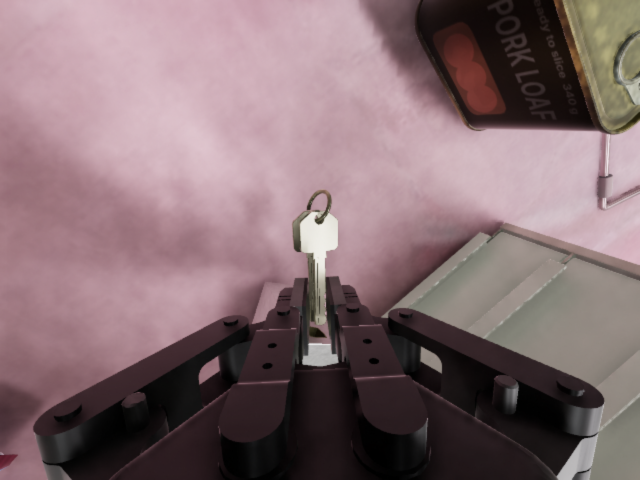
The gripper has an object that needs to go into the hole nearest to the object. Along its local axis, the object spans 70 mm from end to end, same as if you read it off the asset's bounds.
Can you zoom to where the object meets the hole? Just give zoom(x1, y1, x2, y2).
zoom(280, 300, 380, 400)
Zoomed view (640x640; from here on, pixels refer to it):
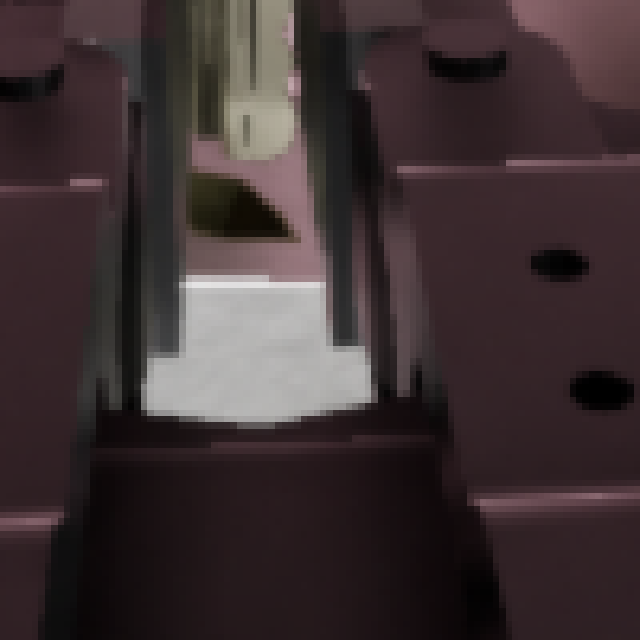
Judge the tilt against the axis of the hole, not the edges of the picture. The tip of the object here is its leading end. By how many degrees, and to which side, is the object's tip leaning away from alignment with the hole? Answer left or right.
20 degrees, right
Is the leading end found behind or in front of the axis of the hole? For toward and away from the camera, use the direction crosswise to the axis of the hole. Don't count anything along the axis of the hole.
behind
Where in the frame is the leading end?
[241, 149]
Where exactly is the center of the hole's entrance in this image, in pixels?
[215, 202]
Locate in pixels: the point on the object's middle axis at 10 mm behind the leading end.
[238, 37]
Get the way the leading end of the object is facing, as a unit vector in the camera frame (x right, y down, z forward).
[0.02, 0.97, 0.23]
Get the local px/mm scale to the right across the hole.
12.2
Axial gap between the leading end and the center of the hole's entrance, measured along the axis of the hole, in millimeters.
4.3 mm
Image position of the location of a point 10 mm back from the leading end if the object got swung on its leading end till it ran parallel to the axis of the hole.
[280, 43]
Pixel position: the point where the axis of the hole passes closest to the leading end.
[232, 156]
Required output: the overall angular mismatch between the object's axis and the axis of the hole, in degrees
20
